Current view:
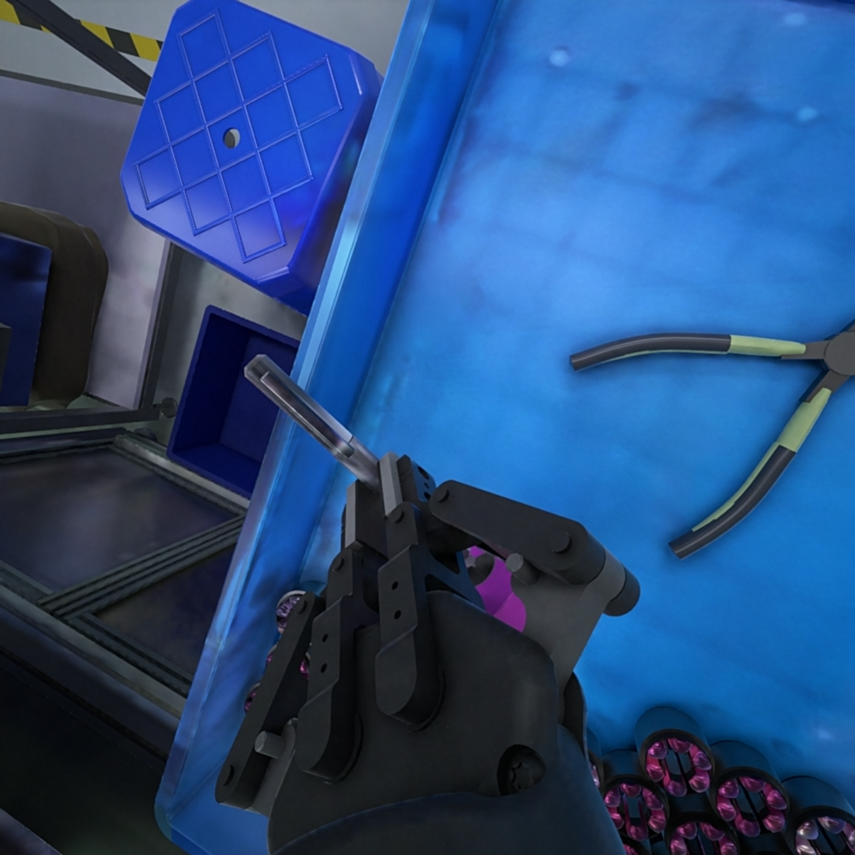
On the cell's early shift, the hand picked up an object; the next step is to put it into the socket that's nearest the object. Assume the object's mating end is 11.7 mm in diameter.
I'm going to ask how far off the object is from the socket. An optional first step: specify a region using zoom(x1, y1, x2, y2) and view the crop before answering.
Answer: zoom(430, 520, 530, 620)
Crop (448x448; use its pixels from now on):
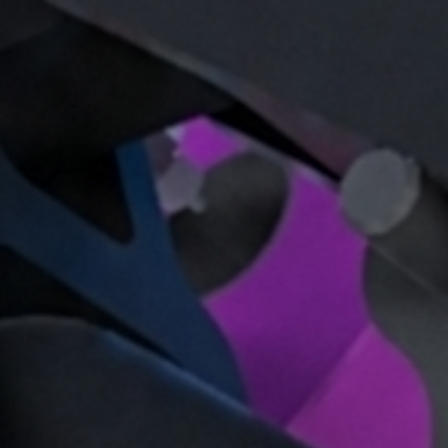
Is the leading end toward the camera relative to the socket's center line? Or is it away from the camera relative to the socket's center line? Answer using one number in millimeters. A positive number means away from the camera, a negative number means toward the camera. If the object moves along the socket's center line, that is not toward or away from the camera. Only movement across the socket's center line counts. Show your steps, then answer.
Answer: Leading end at [204, 208], socket at [220, 223]
Gap along the axis ≈ 1.3 mm
Pushed straight in, it lands at [212, 215]
Its miss has a component of 11.1 px away from the camera
Scale that way ≈ 5.55 px/mm
Offset = 11.1 / 5.55 = 2.0 mm
Answer: 2.0
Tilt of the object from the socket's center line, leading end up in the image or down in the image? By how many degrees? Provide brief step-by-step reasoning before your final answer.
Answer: Leading end at [204, 208]
10 mm back along its center line: [139, 149]
If it were straight, that would be at [139, 148]
The difference has a component of 1.0 px down in the image
At about 10.17 px/mm, that's 1.0 / 10.17 = 0.1 mm
Its rear end leans asin(0.1 / 10) = 1° that way, so its leading end points up in the image
Answer: 1° up
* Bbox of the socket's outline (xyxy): [156, 152, 287, 297]
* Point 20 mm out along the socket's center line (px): [88, 101]
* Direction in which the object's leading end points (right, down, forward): [0.68, 0.67, 0.30]
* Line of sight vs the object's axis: 57°
